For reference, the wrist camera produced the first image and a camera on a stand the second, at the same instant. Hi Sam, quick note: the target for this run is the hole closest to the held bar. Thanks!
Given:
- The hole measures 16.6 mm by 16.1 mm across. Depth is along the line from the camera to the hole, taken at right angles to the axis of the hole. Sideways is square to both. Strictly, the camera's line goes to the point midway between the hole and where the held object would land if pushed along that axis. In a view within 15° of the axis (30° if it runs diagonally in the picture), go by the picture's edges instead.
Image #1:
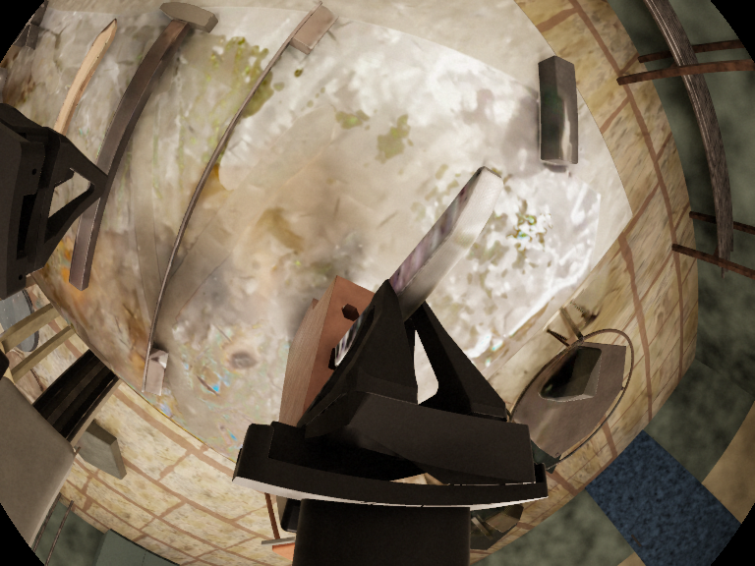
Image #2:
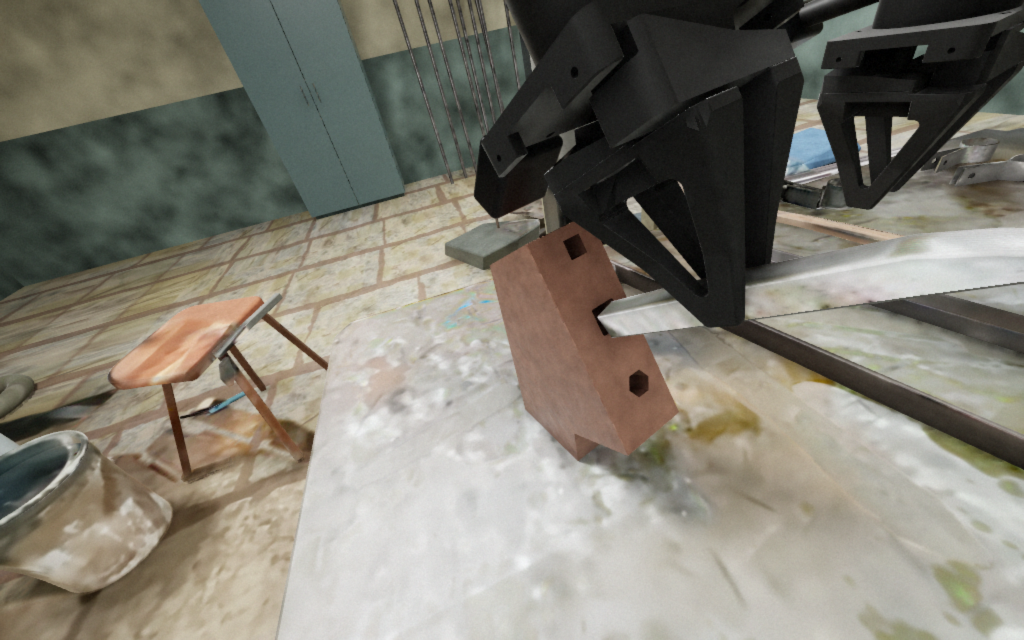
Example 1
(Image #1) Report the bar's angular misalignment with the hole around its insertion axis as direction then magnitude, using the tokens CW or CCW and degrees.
CCW 11

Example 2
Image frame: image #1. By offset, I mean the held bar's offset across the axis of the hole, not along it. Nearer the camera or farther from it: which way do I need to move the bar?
Nearer the camera.

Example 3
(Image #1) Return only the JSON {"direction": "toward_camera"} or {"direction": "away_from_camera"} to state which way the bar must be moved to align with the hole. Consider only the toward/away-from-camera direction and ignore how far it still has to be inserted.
{"direction": "toward_camera"}

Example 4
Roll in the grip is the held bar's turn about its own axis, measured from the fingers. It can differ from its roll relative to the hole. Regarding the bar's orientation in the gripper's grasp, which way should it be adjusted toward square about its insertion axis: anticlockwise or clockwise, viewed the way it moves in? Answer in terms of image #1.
Clockwise

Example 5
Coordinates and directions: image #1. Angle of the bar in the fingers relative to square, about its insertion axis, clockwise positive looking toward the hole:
-10°

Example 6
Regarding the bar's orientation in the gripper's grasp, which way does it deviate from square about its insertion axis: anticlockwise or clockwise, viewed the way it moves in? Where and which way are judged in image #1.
Anticlockwise

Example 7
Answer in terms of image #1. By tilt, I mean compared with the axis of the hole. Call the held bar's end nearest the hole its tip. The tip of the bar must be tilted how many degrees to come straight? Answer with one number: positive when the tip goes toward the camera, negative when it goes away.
+4°

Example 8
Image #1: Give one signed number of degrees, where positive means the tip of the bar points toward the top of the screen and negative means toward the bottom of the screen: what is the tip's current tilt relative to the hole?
-3
